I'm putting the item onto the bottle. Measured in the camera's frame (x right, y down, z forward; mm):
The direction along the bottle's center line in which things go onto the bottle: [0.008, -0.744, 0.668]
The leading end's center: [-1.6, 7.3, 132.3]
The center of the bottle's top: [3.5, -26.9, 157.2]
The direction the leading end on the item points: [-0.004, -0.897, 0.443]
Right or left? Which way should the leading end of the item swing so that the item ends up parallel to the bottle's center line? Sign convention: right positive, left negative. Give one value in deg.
+1
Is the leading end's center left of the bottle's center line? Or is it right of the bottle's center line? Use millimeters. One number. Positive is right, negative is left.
-4.8
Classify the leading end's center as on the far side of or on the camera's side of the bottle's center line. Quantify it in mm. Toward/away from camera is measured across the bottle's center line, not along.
Far side, 4.3 mm
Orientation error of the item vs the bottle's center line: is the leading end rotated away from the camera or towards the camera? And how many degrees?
Towards, 16°
